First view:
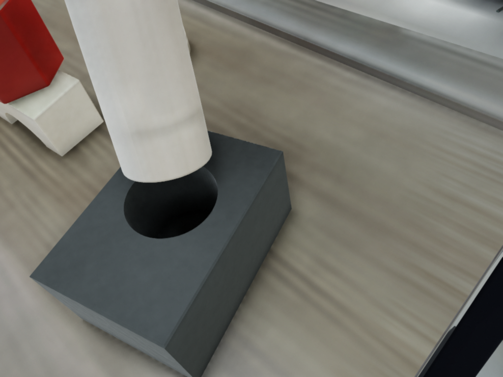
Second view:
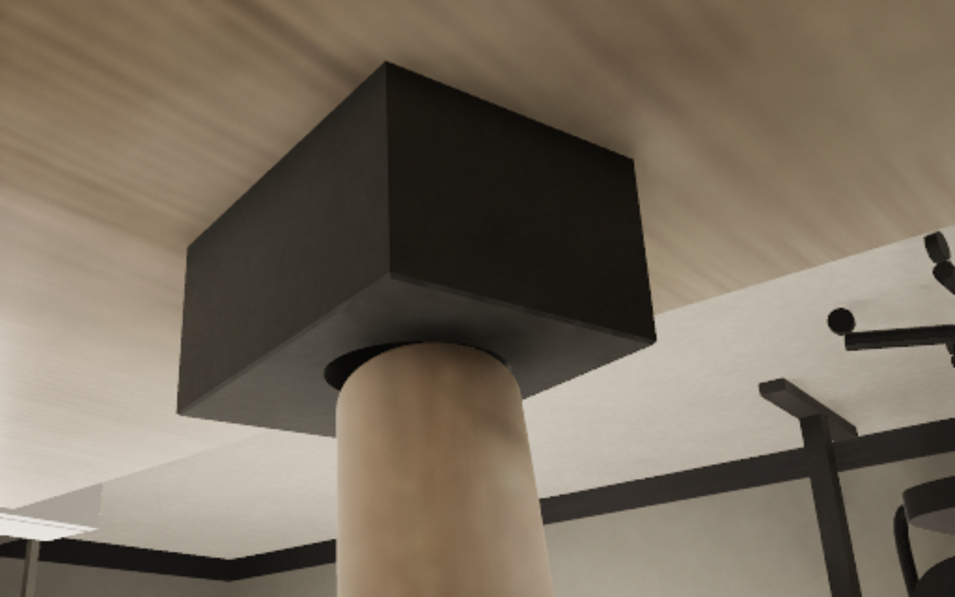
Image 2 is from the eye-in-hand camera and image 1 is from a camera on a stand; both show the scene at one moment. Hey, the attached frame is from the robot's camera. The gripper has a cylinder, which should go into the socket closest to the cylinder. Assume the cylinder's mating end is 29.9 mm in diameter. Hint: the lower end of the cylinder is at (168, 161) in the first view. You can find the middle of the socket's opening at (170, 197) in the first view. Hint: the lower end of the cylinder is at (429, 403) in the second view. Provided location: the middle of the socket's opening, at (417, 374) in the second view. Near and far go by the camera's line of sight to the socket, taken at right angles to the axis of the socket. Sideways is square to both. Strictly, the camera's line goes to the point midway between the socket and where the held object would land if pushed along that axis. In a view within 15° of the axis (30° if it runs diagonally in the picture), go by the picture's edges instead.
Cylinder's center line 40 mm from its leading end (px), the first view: (134, 36)
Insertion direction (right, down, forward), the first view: [0.16, 0.60, 0.78]
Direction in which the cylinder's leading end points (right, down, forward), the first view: [0.15, 0.86, 0.48]
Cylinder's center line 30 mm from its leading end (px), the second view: (445, 565)
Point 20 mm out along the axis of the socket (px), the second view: (421, 489)
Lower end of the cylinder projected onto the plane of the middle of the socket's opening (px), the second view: (427, 356)
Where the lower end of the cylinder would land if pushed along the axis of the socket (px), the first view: (175, 176)
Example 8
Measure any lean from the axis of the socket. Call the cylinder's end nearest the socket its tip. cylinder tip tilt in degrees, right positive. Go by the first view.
-10
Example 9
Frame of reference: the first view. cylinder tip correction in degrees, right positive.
10
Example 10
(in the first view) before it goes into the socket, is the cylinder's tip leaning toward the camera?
yes
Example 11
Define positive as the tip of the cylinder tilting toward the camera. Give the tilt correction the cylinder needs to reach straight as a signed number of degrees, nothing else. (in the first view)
-21
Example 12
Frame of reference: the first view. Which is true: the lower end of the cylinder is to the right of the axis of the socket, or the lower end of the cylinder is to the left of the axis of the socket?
Right
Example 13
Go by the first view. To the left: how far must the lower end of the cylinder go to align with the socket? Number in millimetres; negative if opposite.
4.4
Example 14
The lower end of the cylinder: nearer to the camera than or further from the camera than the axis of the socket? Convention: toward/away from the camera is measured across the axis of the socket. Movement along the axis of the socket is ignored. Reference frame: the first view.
Further
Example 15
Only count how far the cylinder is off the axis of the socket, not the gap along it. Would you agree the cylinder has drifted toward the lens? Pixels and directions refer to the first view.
No
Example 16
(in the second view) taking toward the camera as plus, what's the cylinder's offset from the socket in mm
+8.4 mm
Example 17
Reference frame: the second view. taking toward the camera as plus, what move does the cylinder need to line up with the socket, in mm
-8.4 mm
